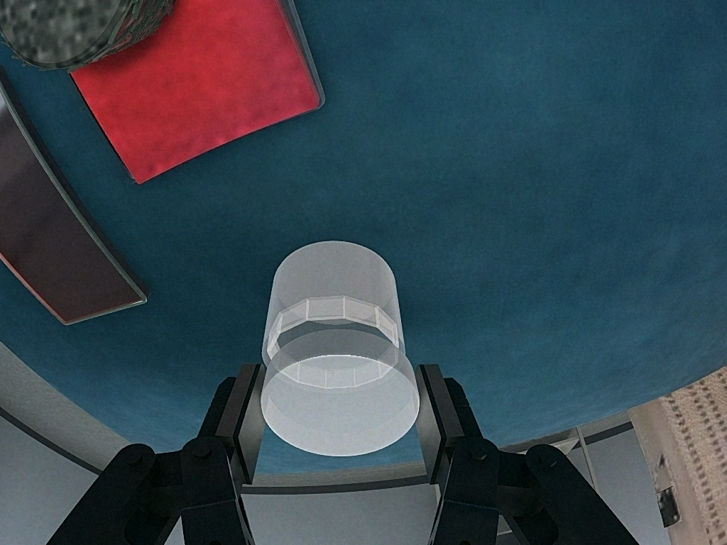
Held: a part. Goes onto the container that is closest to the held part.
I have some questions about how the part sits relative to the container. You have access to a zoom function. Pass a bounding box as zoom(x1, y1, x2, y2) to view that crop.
zoom(210, 285, 470, 545)
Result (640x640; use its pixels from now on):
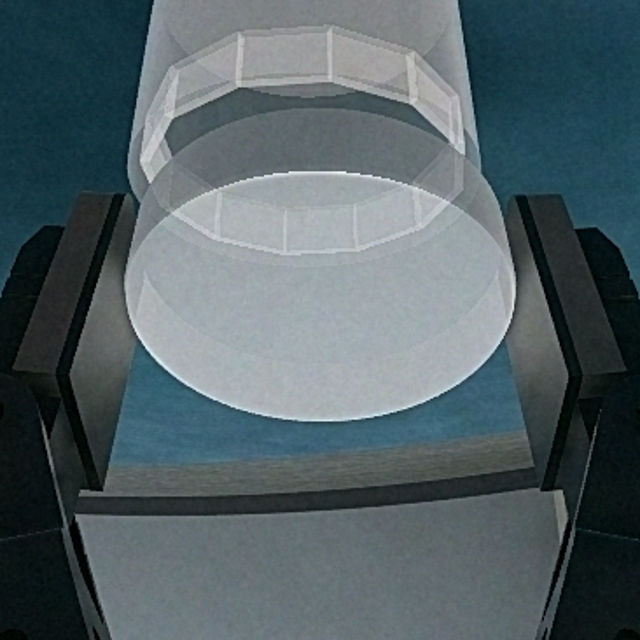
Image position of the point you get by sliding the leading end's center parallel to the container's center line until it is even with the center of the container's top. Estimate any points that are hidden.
(319, 202)
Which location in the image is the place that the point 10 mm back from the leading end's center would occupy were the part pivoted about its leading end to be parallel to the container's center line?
(321, 315)
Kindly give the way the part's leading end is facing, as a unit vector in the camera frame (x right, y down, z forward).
[-0.05, -0.47, 0.88]
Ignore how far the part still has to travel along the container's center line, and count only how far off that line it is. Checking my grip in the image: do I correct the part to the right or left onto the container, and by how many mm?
Left, 2.4 mm
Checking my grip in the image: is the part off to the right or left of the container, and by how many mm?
Right, 2.4 mm
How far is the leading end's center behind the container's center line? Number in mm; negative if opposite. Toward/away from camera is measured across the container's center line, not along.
7.0
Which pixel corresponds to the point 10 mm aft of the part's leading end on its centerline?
(320, 305)
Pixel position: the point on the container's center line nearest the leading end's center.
(303, 230)
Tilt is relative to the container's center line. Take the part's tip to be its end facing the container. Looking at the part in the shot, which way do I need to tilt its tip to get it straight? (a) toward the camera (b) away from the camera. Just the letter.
a
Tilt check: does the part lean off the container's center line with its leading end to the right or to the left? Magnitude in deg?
0.6° right
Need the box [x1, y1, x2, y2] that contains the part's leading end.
[136, 108, 503, 364]
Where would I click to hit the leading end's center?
(320, 254)
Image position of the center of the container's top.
(303, 177)
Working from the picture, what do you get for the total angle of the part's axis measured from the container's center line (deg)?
15.6
